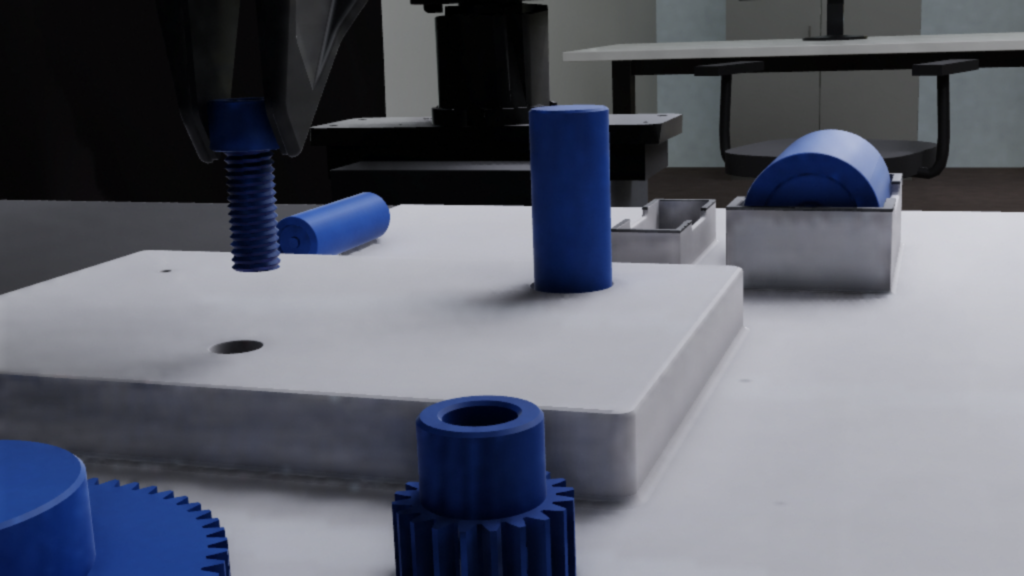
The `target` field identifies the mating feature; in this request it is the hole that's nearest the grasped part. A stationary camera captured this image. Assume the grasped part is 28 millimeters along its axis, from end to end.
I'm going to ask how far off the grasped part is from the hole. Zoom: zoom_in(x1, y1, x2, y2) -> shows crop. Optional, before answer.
zoom_in(110, 90, 460, 440)
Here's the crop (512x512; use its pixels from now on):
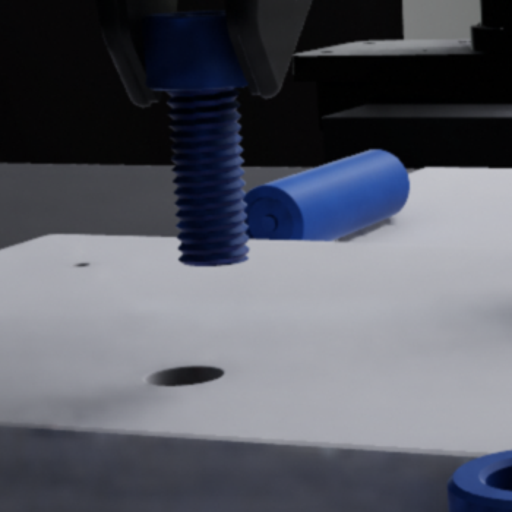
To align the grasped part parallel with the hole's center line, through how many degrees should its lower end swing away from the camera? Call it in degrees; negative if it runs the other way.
1
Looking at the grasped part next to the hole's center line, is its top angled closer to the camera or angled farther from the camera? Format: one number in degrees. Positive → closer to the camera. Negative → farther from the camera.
-1
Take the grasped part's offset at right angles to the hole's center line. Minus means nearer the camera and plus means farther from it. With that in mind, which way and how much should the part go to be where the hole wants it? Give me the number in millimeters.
+2.9 mm
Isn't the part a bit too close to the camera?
Yes
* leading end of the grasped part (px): (214, 260)
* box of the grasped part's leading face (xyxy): [178, 254, 250, 267]
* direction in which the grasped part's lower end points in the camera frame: [0.03, 0.98, 0.20]
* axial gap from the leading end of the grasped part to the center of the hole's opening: 14.0 mm
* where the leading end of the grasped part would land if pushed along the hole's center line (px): (224, 377)
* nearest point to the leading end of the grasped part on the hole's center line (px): (174, 259)
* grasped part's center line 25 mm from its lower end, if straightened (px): (197, 42)
